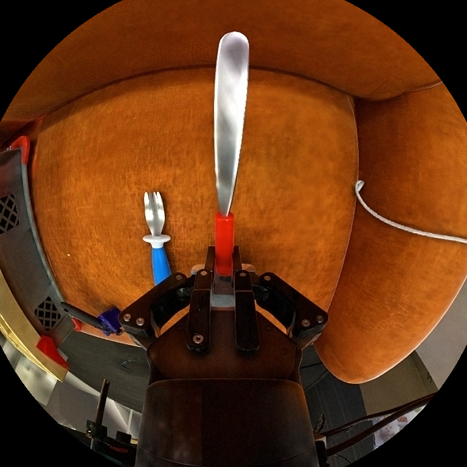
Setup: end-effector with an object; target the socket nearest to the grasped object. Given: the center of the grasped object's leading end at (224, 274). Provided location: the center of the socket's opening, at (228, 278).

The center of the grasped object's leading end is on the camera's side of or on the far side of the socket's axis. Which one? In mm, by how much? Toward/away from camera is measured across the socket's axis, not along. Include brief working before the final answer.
Leading end at (224, 274), socket at (228, 278)
Gap along the axis ≈ 2.3 mm
Pushed straight in, it lands at (224, 276)
Its miss has a component of 2.6 px away from the camera
Scale that way ≈ 0.59 px/mm
Offset = 2.6 / 0.59 = 4.4 mm
=> 4.4 mm to the far side

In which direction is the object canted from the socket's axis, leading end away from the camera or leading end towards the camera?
Away
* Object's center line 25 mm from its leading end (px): (224, 260)
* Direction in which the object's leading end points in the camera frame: [-0.04, 0.72, 0.69]
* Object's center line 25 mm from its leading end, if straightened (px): (224, 254)
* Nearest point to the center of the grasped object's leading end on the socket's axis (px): (228, 276)
